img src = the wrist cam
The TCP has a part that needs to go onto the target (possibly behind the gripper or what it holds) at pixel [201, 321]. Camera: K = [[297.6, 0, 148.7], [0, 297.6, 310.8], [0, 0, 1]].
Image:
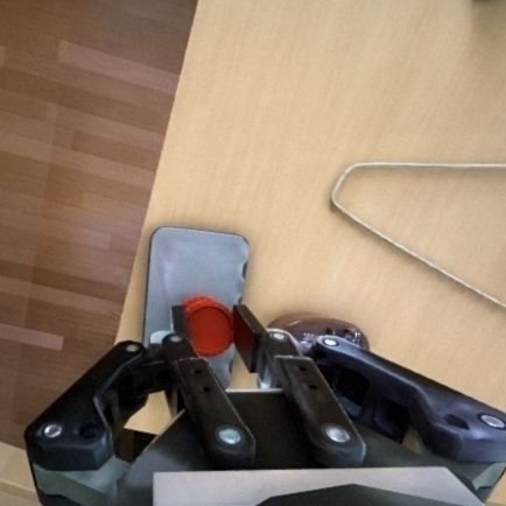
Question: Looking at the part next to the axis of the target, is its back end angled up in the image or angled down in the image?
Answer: up
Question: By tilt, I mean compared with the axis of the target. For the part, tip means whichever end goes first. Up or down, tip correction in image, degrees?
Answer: Up 8.3°
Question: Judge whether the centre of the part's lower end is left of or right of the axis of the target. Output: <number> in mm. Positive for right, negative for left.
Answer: -1.0
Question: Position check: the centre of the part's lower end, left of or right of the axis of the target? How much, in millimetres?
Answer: left, 1.0 mm
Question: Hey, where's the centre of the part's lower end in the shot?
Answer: (206, 327)
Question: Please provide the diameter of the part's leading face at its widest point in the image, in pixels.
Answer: 55 px
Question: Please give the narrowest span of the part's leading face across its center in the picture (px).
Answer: 54 px
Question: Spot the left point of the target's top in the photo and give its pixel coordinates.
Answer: (176, 321)
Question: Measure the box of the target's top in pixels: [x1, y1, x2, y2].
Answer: [176, 297, 225, 345]
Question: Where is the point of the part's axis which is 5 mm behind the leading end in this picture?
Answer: (207, 329)
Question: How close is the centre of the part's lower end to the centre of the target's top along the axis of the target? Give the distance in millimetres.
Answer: 18.2 mm
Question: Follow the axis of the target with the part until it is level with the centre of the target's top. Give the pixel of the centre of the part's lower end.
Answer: (199, 319)
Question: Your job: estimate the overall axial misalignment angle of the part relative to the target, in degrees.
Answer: 8.8°
